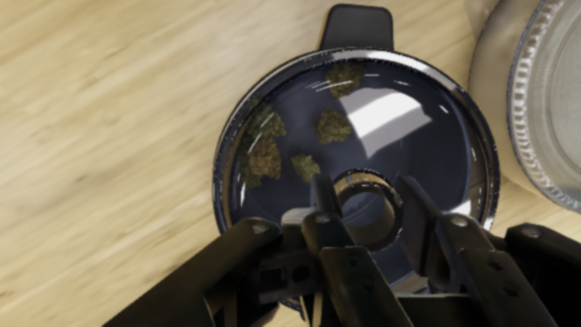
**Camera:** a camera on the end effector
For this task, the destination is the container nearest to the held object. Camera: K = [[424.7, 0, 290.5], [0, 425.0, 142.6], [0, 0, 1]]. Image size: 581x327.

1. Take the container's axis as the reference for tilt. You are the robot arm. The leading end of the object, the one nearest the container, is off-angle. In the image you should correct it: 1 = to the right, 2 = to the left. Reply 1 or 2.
2

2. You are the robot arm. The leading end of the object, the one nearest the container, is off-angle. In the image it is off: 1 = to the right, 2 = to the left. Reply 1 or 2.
1

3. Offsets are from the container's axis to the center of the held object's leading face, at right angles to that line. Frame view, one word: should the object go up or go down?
down

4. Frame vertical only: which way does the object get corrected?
Toward the bottom
